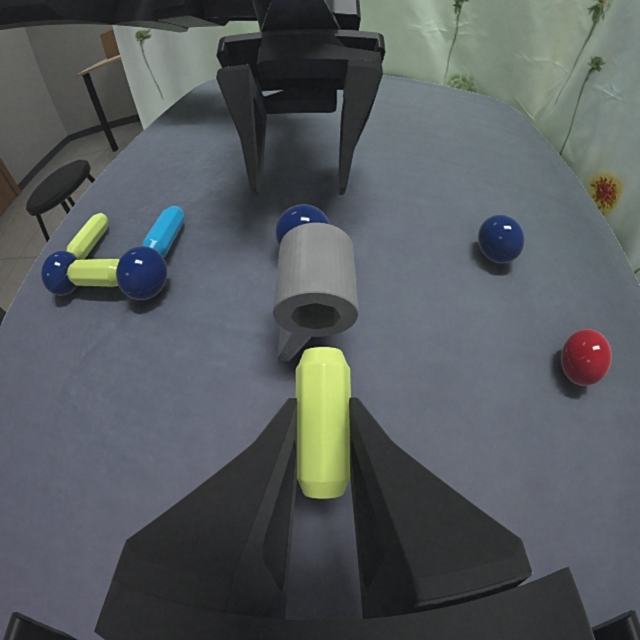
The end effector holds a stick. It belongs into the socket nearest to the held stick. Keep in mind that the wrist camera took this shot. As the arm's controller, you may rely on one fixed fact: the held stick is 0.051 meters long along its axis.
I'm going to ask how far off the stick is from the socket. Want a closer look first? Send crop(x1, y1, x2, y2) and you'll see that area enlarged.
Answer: crop(160, 240, 480, 560)
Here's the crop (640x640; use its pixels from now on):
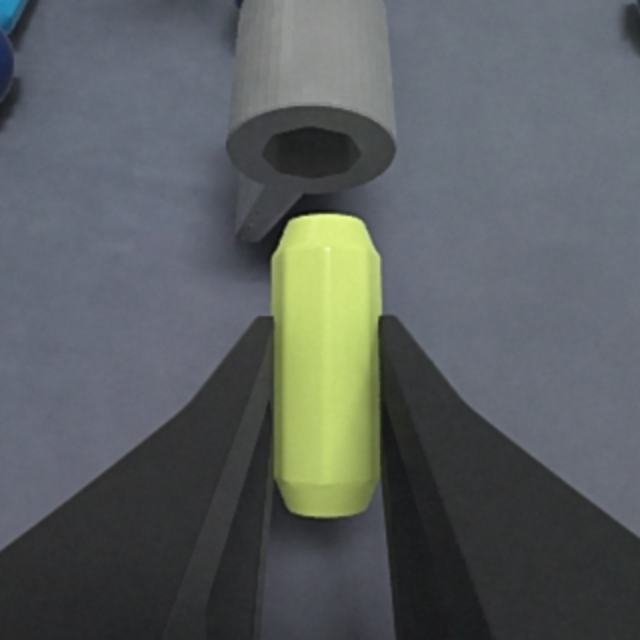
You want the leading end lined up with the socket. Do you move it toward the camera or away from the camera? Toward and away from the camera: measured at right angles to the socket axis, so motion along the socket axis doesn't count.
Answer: away
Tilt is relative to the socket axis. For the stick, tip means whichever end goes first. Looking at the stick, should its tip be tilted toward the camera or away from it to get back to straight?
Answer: away
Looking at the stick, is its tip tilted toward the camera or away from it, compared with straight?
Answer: toward
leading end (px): (325, 222)
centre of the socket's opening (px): (311, 154)
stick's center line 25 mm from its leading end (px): (326, 361)
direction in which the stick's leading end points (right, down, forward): [-0.01, -0.95, 0.32]
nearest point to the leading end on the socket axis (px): (310, 231)
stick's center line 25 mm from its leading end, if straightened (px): (325, 358)
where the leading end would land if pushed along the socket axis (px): (325, 144)
